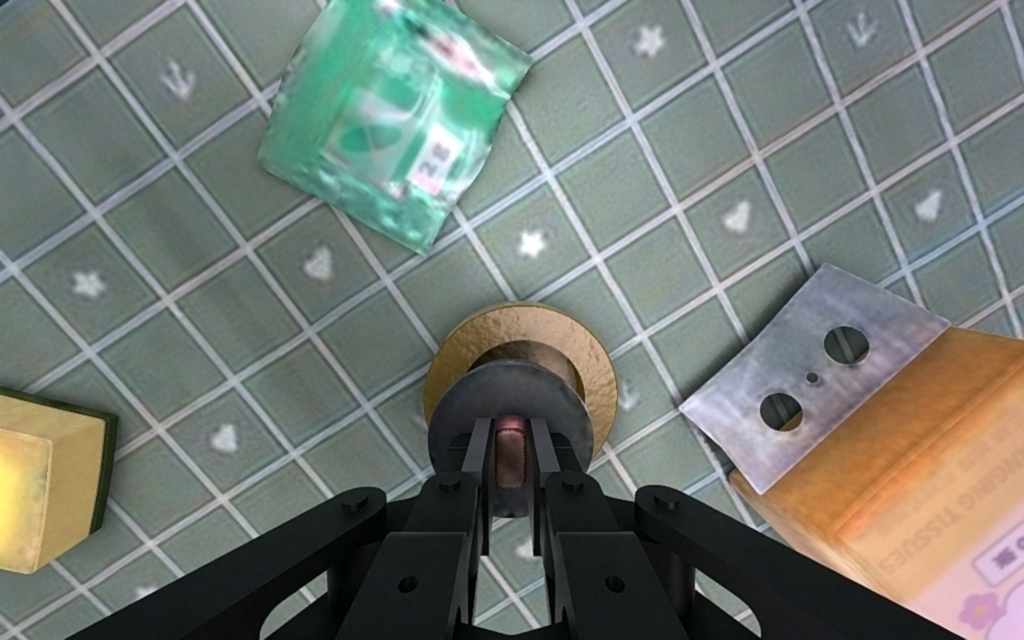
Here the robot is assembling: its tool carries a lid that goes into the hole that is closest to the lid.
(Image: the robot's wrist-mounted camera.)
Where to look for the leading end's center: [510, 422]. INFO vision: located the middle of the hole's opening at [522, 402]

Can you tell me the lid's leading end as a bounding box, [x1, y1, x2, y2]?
[444, 358, 577, 483]
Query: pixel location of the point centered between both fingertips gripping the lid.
[510, 454]
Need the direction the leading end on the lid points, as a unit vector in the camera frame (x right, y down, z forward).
[0.00, -0.16, 0.99]
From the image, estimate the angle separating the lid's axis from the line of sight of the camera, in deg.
26
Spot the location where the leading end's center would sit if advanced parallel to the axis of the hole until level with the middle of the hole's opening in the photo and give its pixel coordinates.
[508, 400]
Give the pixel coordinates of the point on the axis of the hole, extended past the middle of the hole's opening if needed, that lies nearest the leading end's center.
[527, 424]
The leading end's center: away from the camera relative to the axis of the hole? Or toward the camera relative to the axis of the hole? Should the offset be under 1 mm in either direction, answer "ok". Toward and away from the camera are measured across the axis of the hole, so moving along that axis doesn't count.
Toward
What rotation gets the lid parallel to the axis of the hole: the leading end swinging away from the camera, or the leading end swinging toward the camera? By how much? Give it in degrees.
0°
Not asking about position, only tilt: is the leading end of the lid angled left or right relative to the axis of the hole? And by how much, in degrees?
4° right
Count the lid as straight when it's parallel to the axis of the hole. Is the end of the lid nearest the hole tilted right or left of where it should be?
right
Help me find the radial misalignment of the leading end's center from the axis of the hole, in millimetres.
7.1
